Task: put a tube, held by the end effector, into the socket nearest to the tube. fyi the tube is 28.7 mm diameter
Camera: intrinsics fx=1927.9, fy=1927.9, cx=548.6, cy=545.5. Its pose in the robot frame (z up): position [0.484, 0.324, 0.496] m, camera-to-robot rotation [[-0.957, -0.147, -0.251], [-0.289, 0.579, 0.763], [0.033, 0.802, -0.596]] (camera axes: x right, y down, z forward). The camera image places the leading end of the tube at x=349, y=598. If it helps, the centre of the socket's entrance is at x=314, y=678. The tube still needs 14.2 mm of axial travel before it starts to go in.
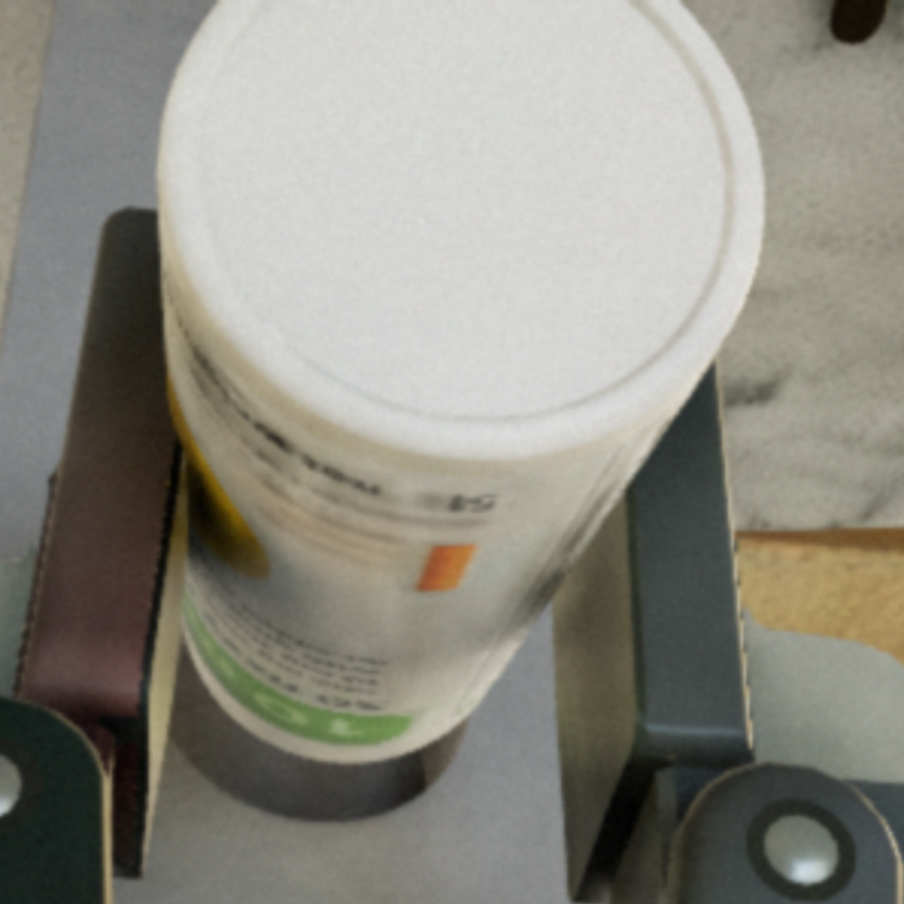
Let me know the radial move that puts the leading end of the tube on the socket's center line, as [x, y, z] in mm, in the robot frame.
[0.3, 0.0, -0.7]
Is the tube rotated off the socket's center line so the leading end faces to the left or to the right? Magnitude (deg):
right, 1°
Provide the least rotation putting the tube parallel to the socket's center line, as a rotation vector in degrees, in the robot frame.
[21, 0, -7]
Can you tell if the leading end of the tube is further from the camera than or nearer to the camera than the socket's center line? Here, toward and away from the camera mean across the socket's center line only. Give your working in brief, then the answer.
Leading end at x=349, y=598, socket at x=314, y=678
Gap along the axis ≈ 14.2 mm
Pushed straight in, it lands at x=317, y=685
Its miss has a component of 5.6 px nearer to the camera
Scale that way ≈ 9.1 px/mm
Offset = 5.6 / 9.1 = 0.6 mm
Final answer: nearer
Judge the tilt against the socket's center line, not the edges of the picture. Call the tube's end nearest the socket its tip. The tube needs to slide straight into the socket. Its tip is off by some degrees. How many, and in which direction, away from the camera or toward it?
22 degrees, away from the camera.
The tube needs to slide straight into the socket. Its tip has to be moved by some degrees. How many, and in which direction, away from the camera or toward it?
22 degrees, toward the camera.
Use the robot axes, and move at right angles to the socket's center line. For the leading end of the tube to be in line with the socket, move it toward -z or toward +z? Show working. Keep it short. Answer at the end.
Move to the right ≈ -0.5 mm, along [-0.97, 0.00, 0.26]
Move further from the camera ≈ 0.6 mm, along [-0.26, 0.00, -0.97]
z: -0.5 × 0.26 + 0.6 × -0.97 = -0.7 mm
Final answer: -z
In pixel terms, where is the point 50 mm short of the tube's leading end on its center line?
x=404, y=402
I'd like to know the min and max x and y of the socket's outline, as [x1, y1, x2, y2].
[151, 547, 470, 821]
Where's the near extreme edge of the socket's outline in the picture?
x=264, y=811
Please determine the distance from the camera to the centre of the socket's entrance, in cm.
17.9 cm
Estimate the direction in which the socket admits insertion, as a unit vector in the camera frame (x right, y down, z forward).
[-0.29, 0.58, 0.76]
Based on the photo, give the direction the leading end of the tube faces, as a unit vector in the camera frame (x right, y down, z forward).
[-0.17, 0.27, 0.95]
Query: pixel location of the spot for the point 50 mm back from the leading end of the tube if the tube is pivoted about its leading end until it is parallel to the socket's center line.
x=507, y=178
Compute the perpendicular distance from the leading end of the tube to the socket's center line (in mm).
0.8 mm
